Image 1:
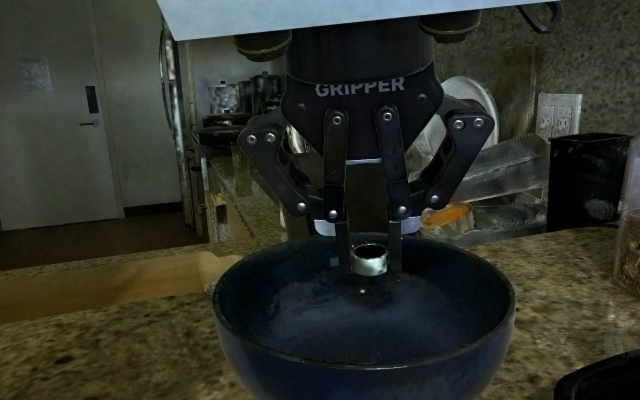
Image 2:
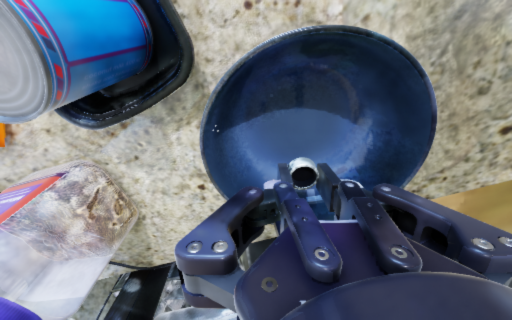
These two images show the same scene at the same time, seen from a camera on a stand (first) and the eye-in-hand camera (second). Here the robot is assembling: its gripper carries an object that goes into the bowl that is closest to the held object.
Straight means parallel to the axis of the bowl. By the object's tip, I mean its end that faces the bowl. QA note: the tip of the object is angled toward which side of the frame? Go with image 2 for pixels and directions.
Left
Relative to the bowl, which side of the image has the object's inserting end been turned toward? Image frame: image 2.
Left
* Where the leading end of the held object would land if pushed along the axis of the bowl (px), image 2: [300, 167]
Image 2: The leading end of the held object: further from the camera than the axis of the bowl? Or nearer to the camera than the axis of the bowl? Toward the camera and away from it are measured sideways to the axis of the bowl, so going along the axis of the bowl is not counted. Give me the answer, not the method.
Further
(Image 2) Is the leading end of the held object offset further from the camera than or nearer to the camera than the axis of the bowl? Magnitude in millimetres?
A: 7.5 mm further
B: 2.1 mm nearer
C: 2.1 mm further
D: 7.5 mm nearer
A
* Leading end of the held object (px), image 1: [370, 266]
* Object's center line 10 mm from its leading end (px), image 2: [303, 176]
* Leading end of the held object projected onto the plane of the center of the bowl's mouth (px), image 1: [370, 271]
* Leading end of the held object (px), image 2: [301, 170]
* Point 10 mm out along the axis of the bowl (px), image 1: [359, 263]
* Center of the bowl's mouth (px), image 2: [310, 157]
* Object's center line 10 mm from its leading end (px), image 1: [369, 252]
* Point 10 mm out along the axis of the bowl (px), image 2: [312, 164]
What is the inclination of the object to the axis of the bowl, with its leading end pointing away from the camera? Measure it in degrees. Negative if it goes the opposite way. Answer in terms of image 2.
4
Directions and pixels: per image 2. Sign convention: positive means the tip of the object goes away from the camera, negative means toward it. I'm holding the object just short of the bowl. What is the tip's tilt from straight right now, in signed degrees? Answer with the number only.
4
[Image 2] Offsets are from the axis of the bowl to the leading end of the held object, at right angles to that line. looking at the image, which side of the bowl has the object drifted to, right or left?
left
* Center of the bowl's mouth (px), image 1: [359, 278]
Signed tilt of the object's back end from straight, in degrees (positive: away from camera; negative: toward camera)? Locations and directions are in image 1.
-5°
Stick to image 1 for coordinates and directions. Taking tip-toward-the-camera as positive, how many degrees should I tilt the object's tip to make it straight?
5 degrees
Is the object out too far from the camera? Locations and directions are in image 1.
Yes
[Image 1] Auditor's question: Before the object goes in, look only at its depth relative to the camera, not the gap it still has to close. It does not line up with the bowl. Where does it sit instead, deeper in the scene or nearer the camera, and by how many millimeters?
Deeper in the scene, 9.9 mm
